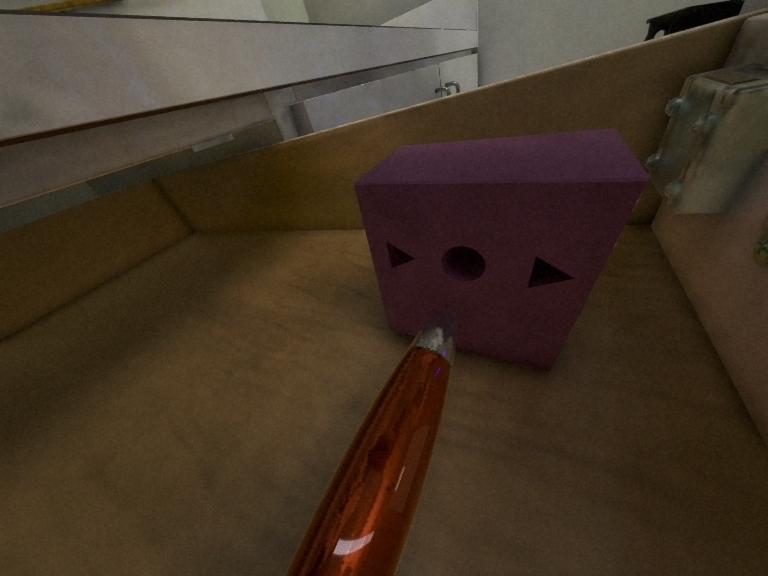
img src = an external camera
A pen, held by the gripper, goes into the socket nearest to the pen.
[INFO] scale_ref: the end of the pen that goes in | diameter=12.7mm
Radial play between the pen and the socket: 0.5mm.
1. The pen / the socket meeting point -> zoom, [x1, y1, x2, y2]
[260, 180, 650, 570]
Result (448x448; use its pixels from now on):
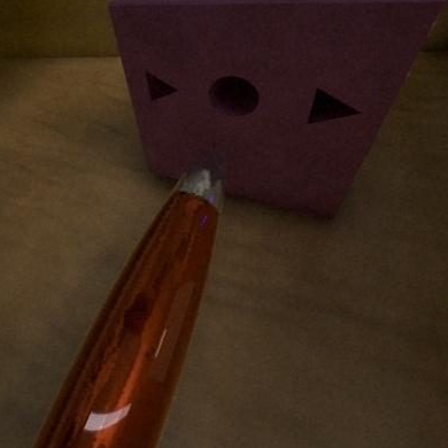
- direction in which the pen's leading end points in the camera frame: [0.46, -0.63, 0.63]
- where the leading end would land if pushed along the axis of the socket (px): [237, 93]
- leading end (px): [216, 152]
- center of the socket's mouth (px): [232, 97]
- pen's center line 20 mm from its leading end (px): [183, 230]
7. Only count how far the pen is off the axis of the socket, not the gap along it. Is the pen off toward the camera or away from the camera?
toward the camera
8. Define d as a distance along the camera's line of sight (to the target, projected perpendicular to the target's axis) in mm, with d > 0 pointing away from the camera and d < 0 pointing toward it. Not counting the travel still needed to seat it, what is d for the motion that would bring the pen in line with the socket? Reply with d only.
2
